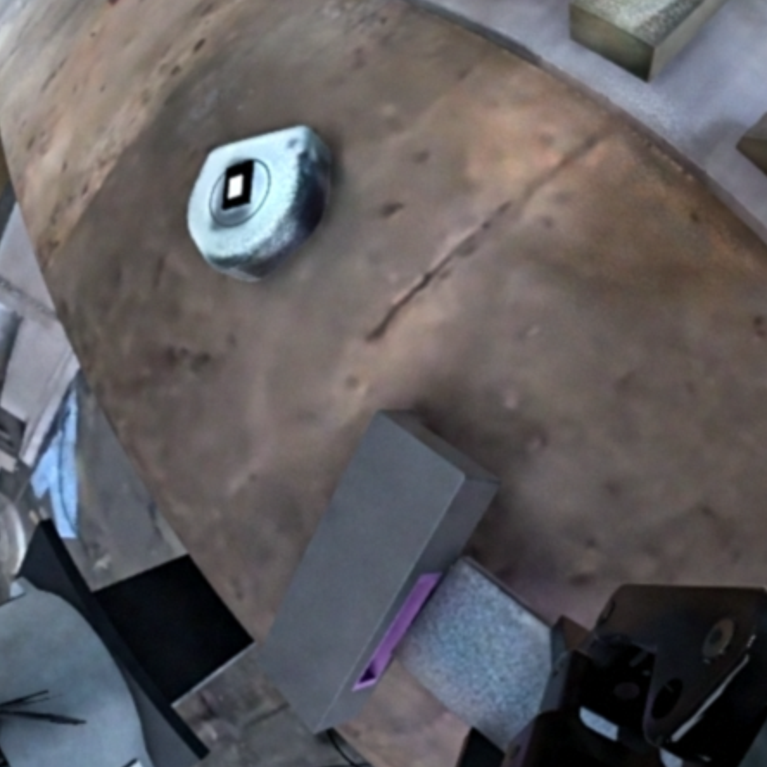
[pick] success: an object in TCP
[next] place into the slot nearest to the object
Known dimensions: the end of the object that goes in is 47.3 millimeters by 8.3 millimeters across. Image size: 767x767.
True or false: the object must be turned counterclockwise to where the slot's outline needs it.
True
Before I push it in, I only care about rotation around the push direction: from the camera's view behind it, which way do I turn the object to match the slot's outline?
Counterclockwise
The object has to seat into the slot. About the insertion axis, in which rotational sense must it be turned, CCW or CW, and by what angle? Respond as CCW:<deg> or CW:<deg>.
CCW:5
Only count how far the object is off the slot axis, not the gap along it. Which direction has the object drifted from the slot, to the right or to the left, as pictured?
It has drifted to the right.
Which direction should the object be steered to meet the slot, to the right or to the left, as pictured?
It should be steered to the left.
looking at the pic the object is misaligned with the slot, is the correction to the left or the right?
to the left
